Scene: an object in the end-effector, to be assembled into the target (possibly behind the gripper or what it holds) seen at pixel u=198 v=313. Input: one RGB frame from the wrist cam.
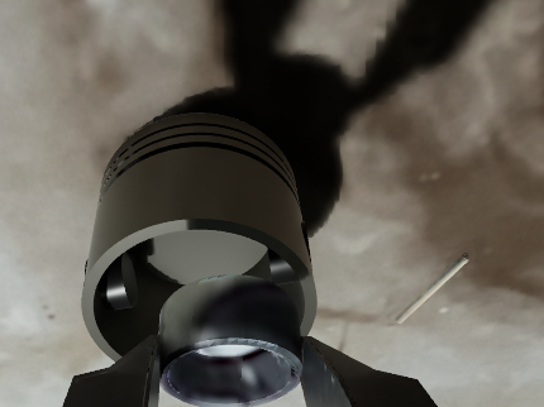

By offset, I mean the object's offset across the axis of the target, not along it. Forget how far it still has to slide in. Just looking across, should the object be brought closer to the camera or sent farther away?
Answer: farther away
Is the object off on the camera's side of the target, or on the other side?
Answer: the camera's side
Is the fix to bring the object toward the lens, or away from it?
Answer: Away from the lens, 20.6 mm.
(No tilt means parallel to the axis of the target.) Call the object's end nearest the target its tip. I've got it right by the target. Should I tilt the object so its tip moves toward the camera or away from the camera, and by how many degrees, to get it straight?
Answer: Tip away from the camera, 11.0°
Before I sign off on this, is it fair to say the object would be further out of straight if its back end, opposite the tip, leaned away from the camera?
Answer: Yes
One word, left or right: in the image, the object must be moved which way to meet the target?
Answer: left
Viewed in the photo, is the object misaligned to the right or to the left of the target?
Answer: Right
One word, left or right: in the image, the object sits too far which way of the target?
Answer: right
